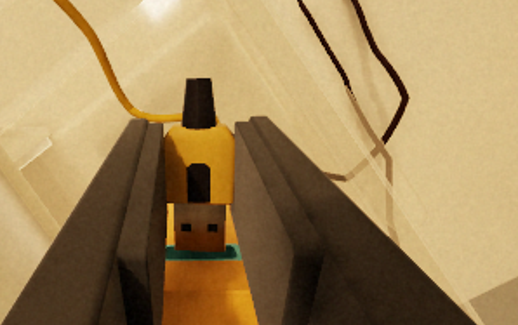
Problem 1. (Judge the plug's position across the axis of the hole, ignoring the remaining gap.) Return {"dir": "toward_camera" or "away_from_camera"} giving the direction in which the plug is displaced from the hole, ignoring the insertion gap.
{"dir": "toward_camera"}

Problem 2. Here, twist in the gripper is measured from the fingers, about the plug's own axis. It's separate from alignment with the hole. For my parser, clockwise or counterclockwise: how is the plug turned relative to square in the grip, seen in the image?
clockwise

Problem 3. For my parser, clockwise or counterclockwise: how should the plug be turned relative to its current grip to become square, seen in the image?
counterclockwise

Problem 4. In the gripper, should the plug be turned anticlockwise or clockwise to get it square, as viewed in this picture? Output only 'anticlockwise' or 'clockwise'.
anticlockwise

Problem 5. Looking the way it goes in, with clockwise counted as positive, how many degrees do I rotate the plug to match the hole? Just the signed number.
-6

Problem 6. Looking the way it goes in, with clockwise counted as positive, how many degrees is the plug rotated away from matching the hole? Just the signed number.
+6

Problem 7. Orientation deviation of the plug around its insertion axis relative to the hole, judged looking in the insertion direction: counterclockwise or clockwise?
clockwise

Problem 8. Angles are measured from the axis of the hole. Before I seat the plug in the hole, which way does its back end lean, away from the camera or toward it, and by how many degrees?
Toward the camera, by 10 degrees.

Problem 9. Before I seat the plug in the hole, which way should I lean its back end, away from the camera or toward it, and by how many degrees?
Away from the camera, by 10 degrees.

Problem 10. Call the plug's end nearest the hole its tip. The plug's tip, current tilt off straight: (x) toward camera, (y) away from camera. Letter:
y
